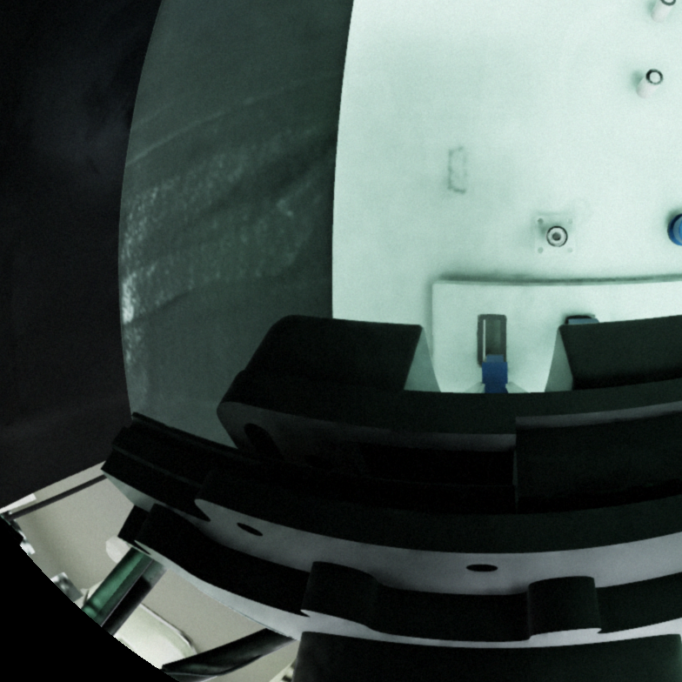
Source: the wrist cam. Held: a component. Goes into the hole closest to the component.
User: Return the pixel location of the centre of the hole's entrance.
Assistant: (491, 341)
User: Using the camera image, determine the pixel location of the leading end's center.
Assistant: (495, 373)
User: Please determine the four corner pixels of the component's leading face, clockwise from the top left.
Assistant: (486, 354), (502, 353), (503, 392), (487, 392)
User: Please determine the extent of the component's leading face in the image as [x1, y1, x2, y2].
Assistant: [486, 353, 503, 392]
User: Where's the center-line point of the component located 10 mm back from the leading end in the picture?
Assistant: (495, 385)
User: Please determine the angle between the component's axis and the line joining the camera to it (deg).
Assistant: 28.1 degrees
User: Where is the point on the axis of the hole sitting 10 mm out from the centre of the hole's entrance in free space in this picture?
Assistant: (489, 348)
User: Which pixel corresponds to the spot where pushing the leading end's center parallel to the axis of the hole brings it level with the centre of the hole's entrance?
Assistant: (496, 367)
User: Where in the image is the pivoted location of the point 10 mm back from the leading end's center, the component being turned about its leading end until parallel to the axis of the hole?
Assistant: (493, 382)
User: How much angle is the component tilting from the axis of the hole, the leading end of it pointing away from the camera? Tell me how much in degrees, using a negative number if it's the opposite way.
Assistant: -6.3
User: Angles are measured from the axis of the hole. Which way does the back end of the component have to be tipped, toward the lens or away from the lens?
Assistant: Toward the lens
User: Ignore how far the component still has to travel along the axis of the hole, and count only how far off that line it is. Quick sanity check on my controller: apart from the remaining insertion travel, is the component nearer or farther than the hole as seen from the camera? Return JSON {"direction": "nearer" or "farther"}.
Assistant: {"direction": "farther"}
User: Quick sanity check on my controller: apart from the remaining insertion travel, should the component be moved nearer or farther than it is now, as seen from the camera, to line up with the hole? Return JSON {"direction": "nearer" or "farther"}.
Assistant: {"direction": "nearer"}
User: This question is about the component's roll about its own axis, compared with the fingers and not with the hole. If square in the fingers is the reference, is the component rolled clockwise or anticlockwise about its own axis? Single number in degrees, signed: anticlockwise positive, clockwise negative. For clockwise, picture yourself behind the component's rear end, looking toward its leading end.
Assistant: 0.8
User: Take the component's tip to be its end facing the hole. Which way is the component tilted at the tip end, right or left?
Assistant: Left
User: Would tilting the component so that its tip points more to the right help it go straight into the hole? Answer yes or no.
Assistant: yes
